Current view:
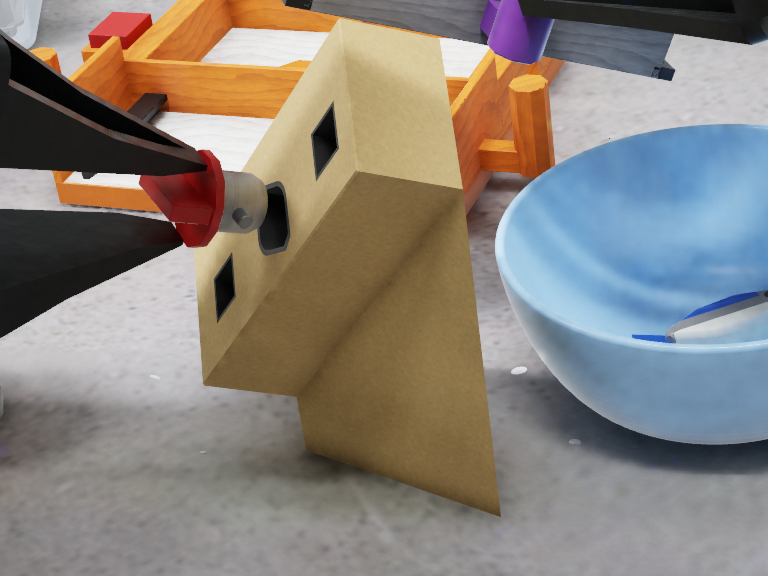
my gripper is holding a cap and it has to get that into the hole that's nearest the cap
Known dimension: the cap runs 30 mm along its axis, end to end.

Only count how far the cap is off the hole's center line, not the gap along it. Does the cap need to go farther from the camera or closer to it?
Farther from the camera, by 3.5 mm.
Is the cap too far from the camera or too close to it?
Too close to the camera, by 3.5 mm.
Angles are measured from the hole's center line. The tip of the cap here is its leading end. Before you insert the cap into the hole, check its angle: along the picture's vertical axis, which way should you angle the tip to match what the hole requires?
Down
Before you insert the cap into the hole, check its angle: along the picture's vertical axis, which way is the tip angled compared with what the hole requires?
Up
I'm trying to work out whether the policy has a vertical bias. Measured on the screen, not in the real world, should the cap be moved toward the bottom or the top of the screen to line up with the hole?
Bottom
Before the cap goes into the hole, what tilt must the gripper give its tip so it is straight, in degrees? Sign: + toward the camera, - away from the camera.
+8°
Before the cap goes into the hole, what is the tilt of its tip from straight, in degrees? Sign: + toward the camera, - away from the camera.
-8°
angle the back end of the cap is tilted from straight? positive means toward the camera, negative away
+8°
